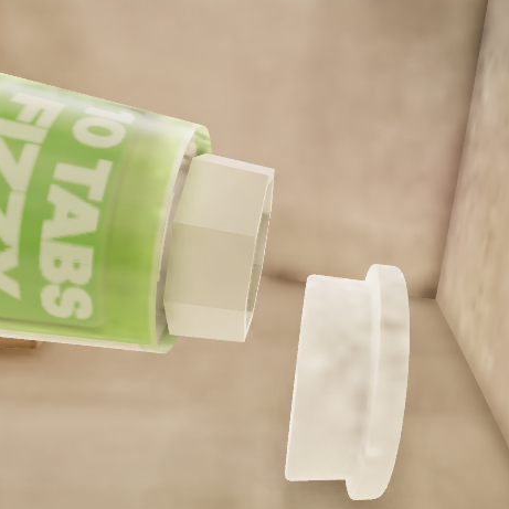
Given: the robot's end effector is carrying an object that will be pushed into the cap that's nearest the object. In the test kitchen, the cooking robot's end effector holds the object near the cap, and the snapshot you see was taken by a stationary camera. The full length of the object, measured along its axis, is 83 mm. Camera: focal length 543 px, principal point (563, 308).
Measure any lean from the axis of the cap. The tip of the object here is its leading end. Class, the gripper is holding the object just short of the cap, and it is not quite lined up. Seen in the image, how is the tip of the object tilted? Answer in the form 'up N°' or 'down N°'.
down 3°
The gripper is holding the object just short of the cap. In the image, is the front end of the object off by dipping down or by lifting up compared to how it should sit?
down
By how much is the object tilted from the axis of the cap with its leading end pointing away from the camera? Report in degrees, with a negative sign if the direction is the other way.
1
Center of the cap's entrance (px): (297, 374)
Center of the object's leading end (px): (260, 253)
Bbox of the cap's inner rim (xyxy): [287, 279, 307, 474]
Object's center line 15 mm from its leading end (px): (121, 230)
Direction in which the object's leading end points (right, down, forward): [0.88, 0.15, 0.45]
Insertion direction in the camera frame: [0.89, 0.09, 0.44]
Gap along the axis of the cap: 6.1 mm
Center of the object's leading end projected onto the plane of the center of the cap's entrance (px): (309, 259)
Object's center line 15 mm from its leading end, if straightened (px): (121, 237)
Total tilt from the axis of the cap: 3°
